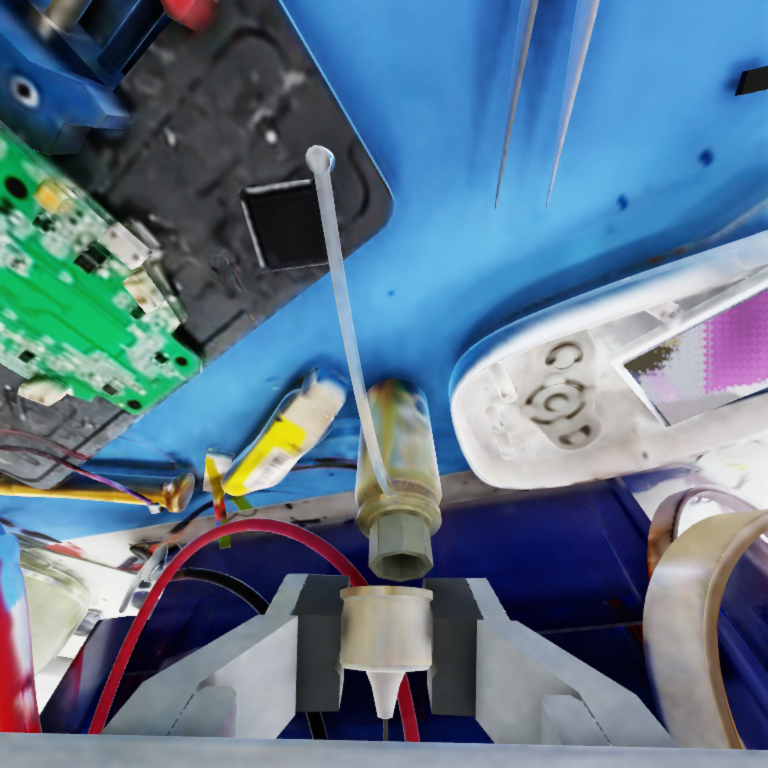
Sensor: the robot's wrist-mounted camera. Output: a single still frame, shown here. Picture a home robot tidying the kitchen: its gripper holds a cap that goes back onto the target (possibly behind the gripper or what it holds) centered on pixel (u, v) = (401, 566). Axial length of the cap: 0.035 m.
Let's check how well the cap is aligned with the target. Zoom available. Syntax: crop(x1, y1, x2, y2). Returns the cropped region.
crop(270, 480, 530, 740)
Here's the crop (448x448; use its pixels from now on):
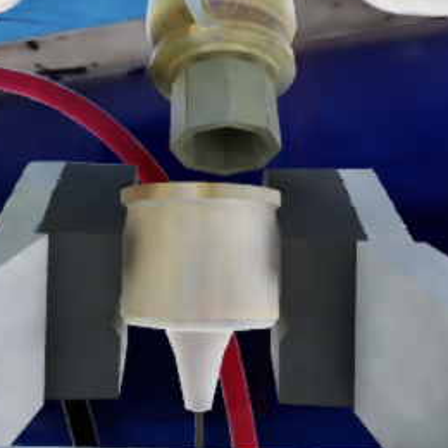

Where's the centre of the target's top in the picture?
[225, 149]

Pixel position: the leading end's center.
[200, 192]

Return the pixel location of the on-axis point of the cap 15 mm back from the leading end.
[198, 354]

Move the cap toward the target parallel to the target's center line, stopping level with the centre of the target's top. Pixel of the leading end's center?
[200, 167]

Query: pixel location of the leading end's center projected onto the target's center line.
[226, 175]

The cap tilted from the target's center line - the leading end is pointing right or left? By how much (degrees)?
1° right

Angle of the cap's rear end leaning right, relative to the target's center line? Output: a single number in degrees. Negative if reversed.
-1

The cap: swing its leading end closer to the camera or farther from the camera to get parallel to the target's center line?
Farther

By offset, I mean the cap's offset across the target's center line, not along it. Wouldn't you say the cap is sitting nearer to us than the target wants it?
No

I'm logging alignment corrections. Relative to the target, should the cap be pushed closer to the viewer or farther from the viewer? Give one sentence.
It should be pushed closer to the viewer.
